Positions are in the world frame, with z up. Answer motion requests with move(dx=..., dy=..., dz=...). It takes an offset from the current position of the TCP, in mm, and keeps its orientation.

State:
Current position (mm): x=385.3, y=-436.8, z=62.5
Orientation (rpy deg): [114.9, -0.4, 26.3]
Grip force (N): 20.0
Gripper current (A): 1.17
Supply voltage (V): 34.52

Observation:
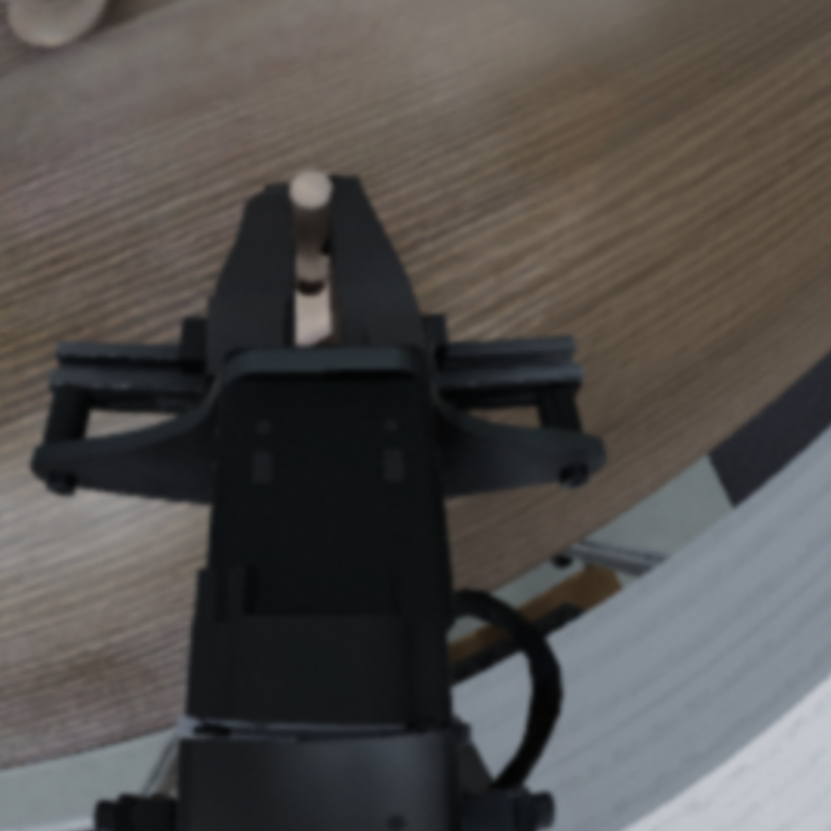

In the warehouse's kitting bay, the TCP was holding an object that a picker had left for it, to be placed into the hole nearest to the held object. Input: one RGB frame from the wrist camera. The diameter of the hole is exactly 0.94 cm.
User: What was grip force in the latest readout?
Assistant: 20.0 N

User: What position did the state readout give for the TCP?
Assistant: x=385.3, y=-436.8, z=62.5
